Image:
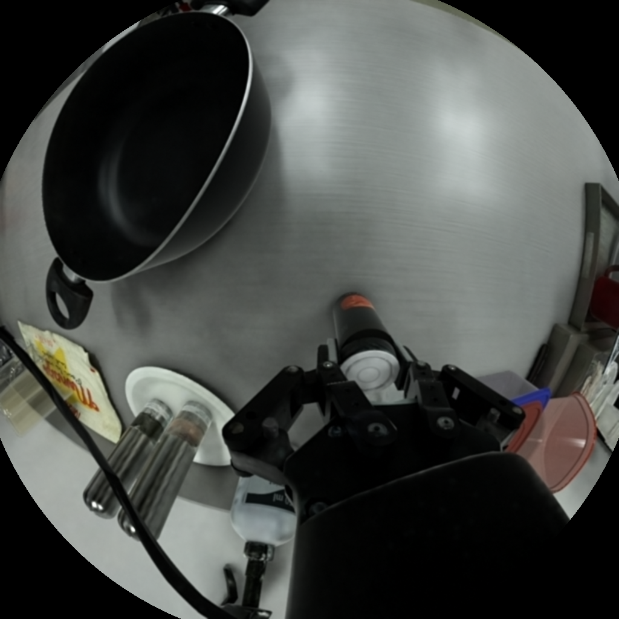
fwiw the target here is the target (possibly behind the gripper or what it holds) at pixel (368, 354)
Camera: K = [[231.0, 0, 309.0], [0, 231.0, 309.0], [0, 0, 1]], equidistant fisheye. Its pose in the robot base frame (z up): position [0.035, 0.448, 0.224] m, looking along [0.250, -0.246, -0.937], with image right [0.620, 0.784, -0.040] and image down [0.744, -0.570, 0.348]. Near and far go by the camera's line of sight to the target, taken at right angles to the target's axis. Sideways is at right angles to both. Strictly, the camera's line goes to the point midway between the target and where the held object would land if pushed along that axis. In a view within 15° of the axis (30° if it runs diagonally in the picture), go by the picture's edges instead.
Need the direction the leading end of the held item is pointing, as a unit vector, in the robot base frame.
[-0.14, 0.12, -0.98]

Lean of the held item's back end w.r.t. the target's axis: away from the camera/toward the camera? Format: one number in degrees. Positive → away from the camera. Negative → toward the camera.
+10

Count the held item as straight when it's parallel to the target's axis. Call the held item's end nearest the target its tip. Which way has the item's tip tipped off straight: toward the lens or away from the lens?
Toward the lens, by 10°.

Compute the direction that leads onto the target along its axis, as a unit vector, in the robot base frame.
[0.00, 0.00, -1.00]

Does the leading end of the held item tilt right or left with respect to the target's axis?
Right

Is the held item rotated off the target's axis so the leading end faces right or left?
Right

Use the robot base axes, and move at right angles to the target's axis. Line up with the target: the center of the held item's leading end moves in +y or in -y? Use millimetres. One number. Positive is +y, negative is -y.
+2.8

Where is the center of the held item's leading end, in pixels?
[365, 361]

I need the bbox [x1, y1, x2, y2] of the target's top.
[339, 328, 396, 378]

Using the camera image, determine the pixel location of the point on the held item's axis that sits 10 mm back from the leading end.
[368, 372]

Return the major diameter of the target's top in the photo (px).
58 px

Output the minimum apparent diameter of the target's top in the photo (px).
47 px

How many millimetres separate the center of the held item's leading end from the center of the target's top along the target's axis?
6.6 mm

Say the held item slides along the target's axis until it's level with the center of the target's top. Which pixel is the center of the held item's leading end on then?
[364, 355]

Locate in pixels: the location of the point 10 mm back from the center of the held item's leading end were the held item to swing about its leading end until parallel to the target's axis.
[368, 369]

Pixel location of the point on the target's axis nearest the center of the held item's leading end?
[370, 360]
